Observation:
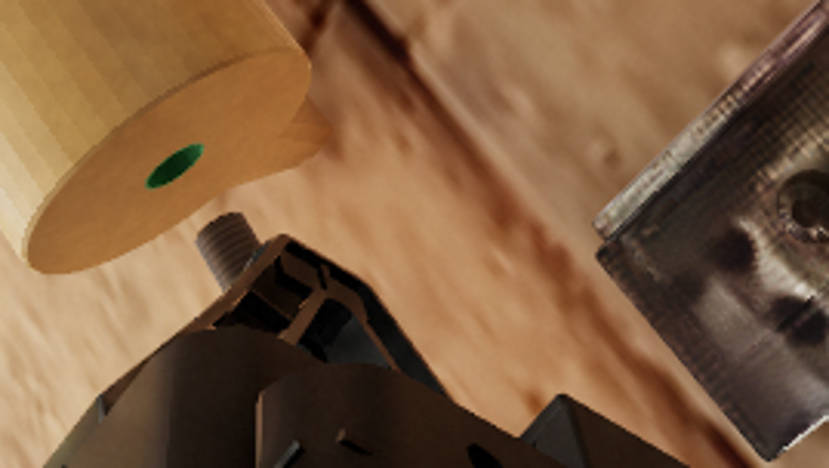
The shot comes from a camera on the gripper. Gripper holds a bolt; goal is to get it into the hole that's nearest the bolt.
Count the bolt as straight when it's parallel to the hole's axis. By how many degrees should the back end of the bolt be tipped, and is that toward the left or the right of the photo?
5°, toward the right.

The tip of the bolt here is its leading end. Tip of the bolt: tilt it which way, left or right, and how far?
5° to the left

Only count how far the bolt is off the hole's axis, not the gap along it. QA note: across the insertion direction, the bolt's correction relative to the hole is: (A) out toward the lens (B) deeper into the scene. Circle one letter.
A
